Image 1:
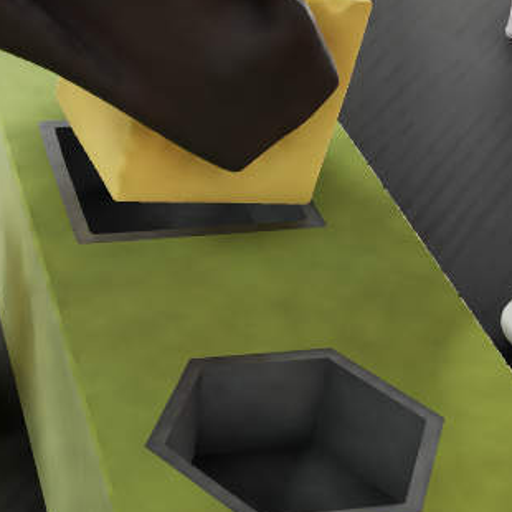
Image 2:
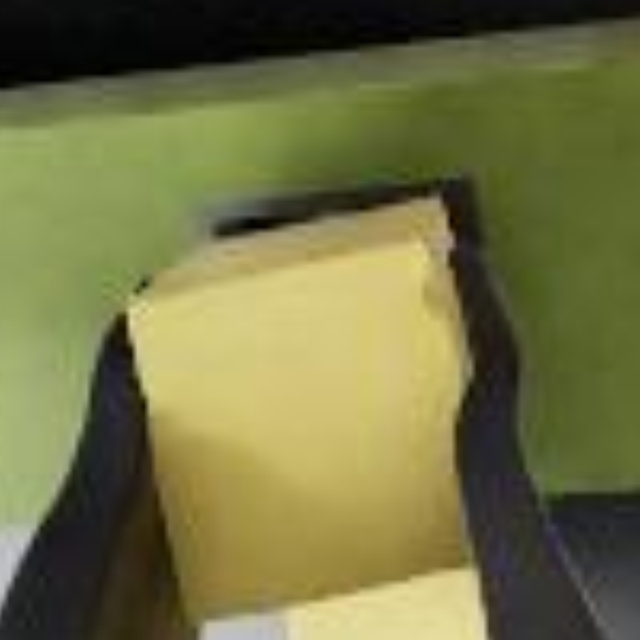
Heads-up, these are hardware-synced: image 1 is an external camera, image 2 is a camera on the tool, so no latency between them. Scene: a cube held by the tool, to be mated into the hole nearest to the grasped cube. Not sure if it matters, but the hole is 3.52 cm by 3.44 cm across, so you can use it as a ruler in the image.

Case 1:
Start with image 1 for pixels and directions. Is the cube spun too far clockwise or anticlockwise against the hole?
anticlockwise

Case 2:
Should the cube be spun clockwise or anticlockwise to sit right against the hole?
clockwise

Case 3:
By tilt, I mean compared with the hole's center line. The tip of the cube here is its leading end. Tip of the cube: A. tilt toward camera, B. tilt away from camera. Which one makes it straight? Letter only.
B

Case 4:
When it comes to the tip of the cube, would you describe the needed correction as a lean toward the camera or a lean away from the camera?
Away

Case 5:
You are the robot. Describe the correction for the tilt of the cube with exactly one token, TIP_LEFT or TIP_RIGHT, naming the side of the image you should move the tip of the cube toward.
TIP_RIGHT

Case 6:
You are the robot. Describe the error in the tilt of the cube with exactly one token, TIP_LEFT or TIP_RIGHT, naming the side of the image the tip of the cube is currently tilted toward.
TIP_LEFT
